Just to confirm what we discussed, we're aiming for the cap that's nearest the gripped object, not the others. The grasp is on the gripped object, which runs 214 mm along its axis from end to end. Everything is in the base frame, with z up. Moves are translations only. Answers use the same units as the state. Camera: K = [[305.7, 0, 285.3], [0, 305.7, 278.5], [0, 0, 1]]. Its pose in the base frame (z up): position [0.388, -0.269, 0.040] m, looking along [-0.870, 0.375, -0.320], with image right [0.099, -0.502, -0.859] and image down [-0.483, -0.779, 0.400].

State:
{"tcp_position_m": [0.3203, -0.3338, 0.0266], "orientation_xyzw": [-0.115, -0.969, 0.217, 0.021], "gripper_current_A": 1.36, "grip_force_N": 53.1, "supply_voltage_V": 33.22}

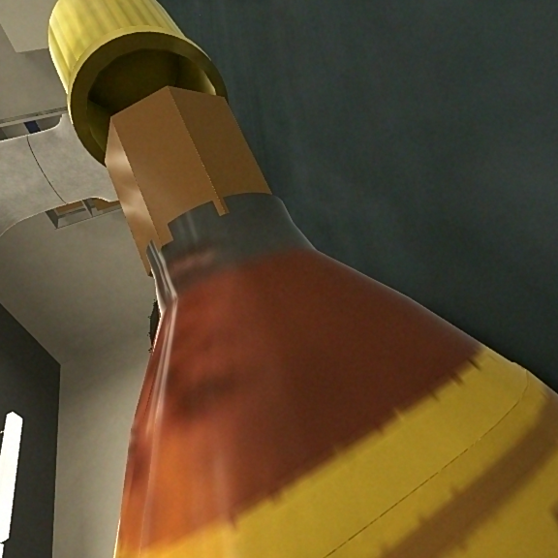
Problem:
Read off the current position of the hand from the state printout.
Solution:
[0.3203, -0.3338, 0.0266]
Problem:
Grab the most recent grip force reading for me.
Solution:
53.1 N
